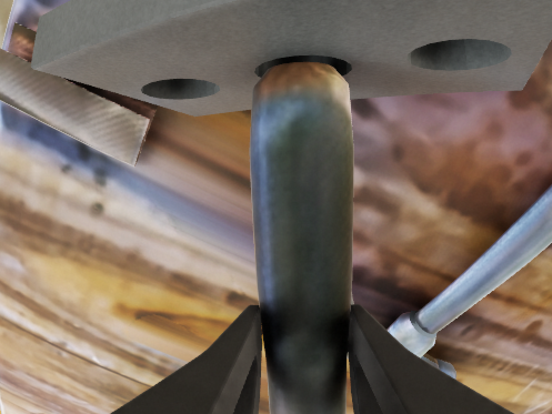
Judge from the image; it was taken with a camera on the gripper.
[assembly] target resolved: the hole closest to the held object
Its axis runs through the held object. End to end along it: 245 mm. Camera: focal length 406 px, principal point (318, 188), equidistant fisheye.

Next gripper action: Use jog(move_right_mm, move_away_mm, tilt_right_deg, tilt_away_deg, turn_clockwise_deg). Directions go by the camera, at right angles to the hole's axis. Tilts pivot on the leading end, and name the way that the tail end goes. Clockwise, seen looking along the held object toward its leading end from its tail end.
jog(0.7, 3.2, 0, -3, 0)
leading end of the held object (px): (300, 70)
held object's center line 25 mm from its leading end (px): (301, 160)
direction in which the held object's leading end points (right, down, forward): [-0.02, -1.00, -0.02]
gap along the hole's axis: 1.0 mm
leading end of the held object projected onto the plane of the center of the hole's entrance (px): (300, 66)
